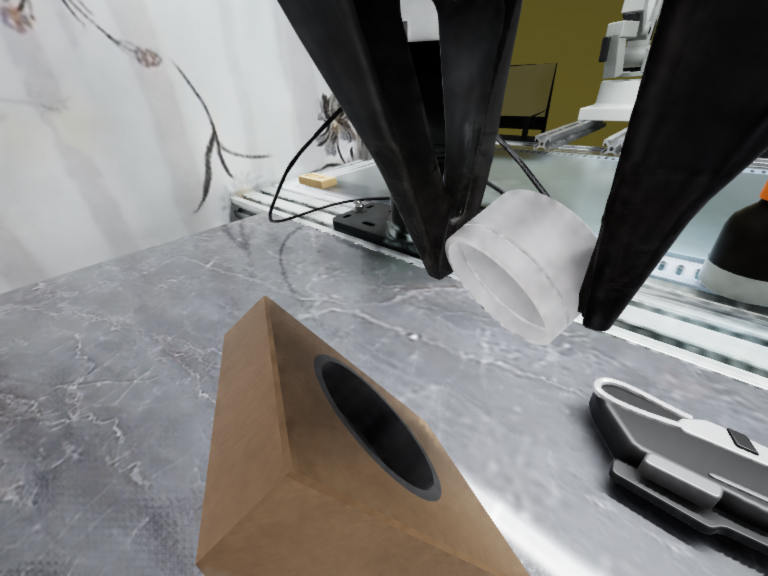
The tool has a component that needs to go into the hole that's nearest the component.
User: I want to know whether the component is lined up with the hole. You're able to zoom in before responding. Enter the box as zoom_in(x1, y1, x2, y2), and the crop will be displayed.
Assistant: zoom_in(240, 190, 600, 550)
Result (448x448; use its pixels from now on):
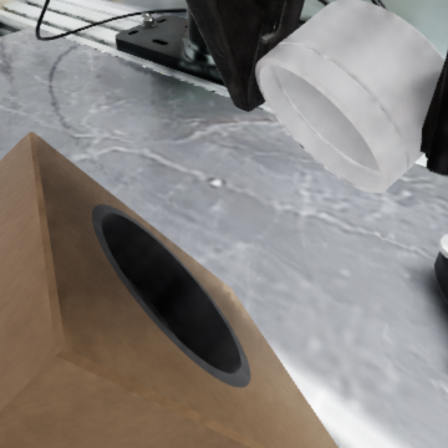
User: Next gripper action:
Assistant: Tilt the component's rear end 3° up in the image and 5° toward the camera, pivoting on its leading end. Shift the component 1.9 mm down in the image and 1.1 mm toward the camera. Then slide it straight in.
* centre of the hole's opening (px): (171, 284)
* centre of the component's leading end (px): (314, 127)
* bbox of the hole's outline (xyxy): [101, 213, 241, 373]
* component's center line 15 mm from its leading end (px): (374, 74)
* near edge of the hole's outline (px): (149, 308)
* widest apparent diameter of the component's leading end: 181 px
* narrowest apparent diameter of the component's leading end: 57 px
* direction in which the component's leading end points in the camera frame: [-0.76, 0.64, -0.09]
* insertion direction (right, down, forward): [-0.71, 0.70, -0.02]
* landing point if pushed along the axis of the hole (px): (165, 275)
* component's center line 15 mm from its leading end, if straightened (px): (372, 68)
